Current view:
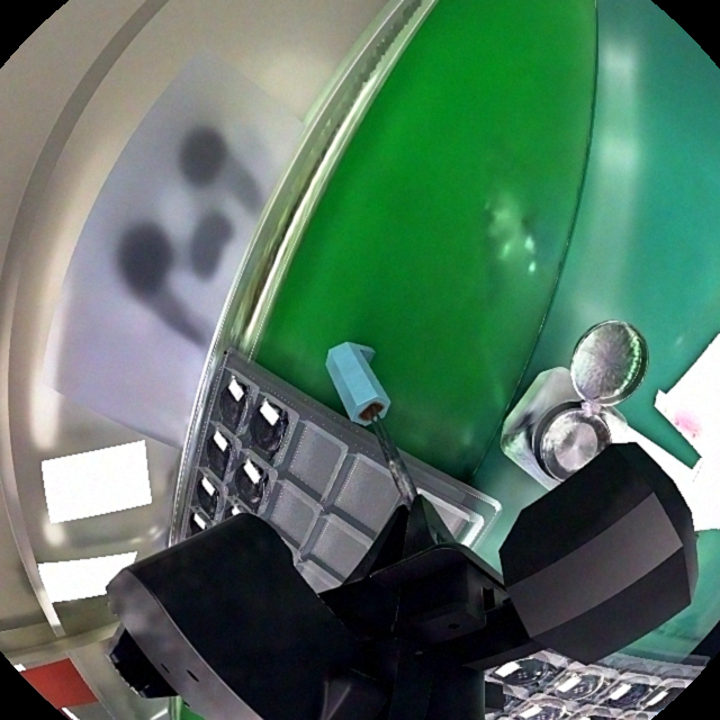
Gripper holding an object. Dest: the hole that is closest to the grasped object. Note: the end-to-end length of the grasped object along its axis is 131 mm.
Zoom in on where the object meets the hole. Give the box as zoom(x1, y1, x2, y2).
zoom(310, 360, 430, 480)
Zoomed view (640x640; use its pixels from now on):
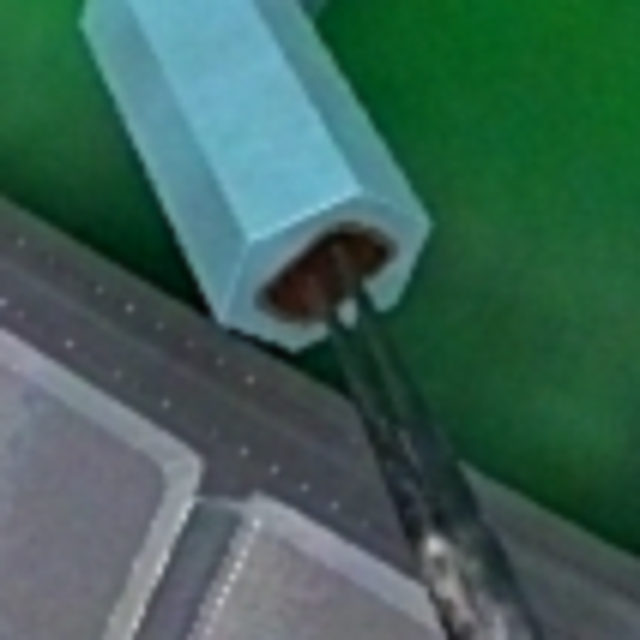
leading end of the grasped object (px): (325, 262)
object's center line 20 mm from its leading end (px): (389, 403)
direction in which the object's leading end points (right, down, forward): [-0.33, -0.69, 0.65]
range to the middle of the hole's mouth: 20.1 cm
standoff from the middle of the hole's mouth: 1.1 mm
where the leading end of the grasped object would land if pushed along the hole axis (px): (321, 255)
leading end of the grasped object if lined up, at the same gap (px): (330, 282)

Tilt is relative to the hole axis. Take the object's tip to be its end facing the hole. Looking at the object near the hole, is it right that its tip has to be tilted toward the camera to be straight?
No

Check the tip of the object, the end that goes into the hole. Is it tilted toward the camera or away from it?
Toward the camera

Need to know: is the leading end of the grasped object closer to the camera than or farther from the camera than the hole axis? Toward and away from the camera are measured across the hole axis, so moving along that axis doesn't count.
closer

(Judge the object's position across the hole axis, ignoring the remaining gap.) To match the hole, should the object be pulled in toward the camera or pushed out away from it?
Pushed out

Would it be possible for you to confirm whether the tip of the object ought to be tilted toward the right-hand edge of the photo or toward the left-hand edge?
It ought to be tilted toward the left-hand edge.
